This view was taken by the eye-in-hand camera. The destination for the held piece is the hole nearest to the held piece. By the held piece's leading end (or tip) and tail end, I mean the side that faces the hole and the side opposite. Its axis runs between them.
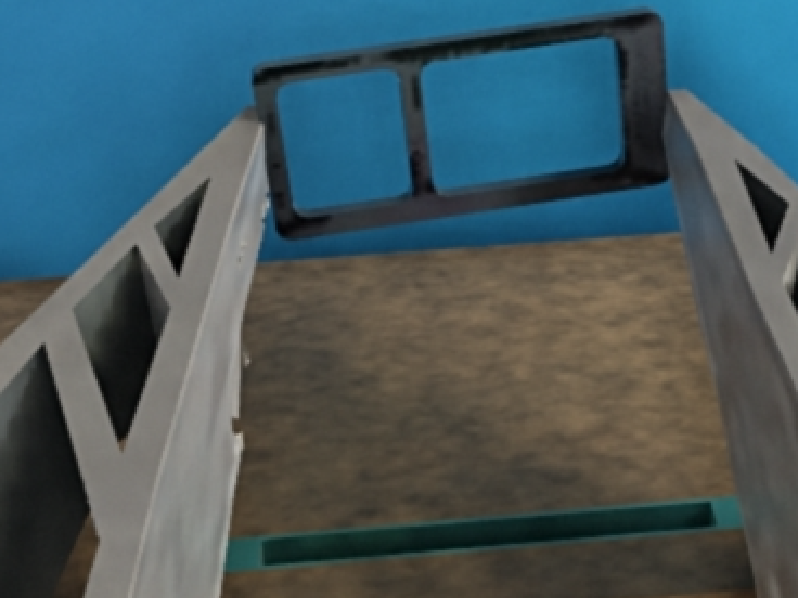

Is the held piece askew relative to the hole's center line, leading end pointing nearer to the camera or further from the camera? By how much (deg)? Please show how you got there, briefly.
If it were straight, the held piece would be seen about 63° from end-on
It's seen about 62° from end-on
Its tail end leans 63 - 62 = 1° nearer to the camera, so its leading end points further from the camera
Answer: 1° further
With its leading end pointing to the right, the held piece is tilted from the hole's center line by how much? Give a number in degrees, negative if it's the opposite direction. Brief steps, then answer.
Leading end at (478, 208)
10 mm back along its center line: (471, 86)
If it were straight, that would be at (472, 86)
The difference has a component of 1.0 px to the left
At about 13.45 px/mm, that's 1.0 / 13.45 = 0.1 mm
Its tail end leans asin(0.1 / 10) = 1° that way, so its leading end points to the right
Answer: 1
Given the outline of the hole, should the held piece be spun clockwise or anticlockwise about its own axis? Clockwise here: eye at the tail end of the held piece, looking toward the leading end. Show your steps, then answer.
Across its leading end, its midline runs from (276, 238) to (668, 179)
Matched to the hole, that would run from (276, 223) to (675, 193)
So it's rolled about 9° anticlockwise
Answer: clockwise
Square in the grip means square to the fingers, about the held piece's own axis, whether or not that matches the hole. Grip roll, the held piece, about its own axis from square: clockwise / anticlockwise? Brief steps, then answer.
Across its leading end, its midline runs from (276, 238) to (668, 179)
Square in the fingers, that would run from (276, 222) to (675, 194)
So it's rolled about 9° anticlockwise
Answer: anticlockwise
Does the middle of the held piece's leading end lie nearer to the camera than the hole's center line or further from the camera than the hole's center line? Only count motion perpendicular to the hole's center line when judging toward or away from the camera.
further
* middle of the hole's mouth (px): (489, 532)
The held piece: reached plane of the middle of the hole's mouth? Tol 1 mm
no
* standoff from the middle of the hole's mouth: 18.6 mm
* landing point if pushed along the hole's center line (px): (488, 421)
